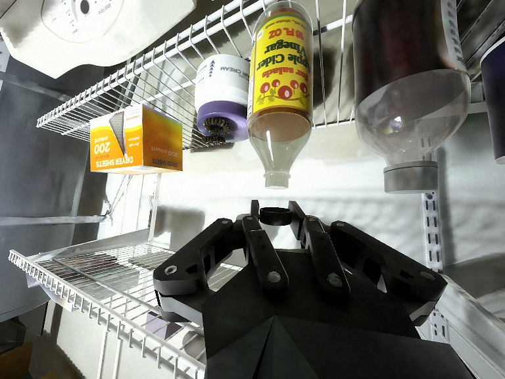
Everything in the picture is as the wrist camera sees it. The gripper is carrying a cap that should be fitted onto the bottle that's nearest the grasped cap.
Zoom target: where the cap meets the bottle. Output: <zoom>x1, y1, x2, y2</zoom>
<zoom>220, 160, 320, 260</zoom>
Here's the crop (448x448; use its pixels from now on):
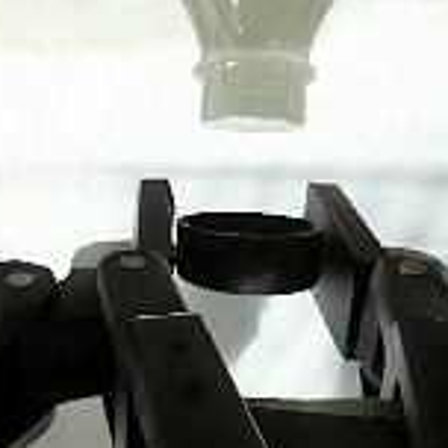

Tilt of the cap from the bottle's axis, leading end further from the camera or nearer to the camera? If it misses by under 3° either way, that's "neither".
nearer

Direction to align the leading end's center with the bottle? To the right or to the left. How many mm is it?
0 mm

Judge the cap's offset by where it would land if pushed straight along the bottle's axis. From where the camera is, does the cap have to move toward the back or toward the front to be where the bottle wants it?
back

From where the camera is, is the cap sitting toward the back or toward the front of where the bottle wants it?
front
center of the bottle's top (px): [251, 126]
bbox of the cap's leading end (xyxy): [175, 210, 323, 237]
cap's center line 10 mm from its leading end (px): [246, 270]
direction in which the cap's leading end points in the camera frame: [0.03, -1.00, -0.05]
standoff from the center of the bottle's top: 22 mm
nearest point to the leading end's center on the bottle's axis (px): [247, 223]
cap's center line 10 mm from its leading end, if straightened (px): [246, 271]
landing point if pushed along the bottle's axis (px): [252, 116]
